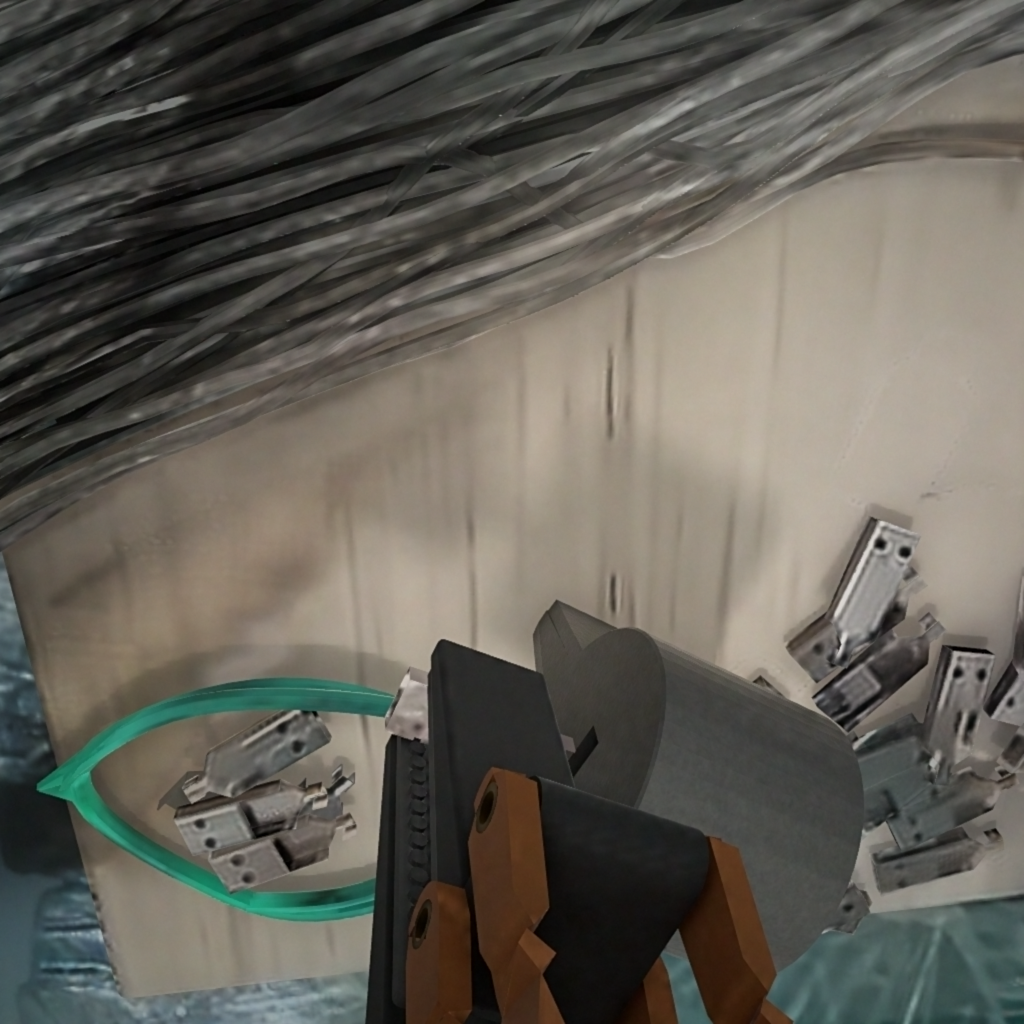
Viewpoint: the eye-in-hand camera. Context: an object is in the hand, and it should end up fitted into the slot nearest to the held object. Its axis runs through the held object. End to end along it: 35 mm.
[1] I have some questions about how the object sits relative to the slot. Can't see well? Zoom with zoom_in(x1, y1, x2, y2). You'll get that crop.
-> zoom_in(360, 600, 640, 880)
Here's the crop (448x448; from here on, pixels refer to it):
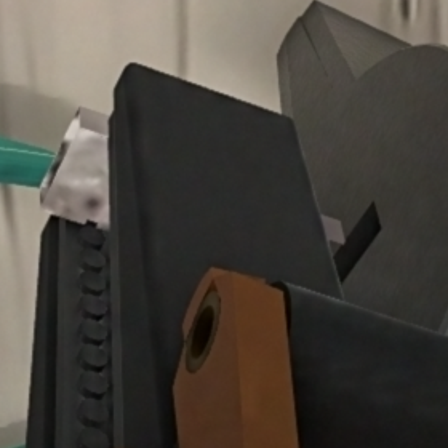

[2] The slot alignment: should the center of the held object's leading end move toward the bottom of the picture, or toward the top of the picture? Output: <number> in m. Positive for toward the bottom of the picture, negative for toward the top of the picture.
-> 0.0005

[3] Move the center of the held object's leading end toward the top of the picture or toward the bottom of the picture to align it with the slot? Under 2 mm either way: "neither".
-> neither

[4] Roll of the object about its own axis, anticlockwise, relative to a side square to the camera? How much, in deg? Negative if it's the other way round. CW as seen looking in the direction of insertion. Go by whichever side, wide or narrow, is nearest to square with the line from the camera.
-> -32.6

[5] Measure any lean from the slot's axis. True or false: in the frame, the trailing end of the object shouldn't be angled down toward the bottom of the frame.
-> True

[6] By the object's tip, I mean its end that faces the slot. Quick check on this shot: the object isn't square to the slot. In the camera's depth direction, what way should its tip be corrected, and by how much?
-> Away from the camera, 3.7°

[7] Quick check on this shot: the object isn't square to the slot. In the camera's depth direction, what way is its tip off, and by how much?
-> Toward the camera, 3.7°
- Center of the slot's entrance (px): (348,254)
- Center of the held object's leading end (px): (334,244)
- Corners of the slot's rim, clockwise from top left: (373,199), (381,228), (322,310), (316,279)
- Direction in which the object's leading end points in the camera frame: [0.91, 0.34, 0.25]
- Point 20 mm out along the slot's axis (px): (204,194)
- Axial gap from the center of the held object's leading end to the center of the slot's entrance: 0.0023 m
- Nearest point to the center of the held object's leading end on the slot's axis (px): (332,248)
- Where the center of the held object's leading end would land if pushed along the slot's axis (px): (350,251)
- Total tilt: 6.1°
